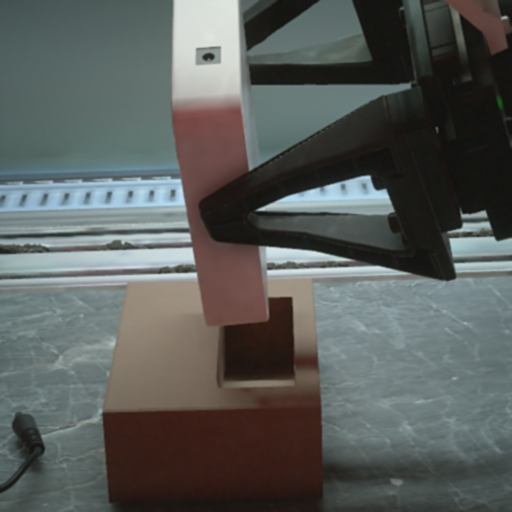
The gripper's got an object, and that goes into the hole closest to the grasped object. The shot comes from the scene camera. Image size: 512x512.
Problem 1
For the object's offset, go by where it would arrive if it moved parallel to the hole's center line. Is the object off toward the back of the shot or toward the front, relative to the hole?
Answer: Toward the back
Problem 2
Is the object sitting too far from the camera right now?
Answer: Yes
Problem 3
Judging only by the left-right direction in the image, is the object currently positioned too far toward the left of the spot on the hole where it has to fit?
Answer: Yes
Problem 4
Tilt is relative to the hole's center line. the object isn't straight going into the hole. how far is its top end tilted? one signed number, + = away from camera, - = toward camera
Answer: -23°
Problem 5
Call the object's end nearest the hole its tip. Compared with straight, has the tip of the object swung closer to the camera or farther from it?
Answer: farther
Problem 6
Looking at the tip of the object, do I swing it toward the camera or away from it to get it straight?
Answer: Toward
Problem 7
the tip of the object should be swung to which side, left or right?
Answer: left
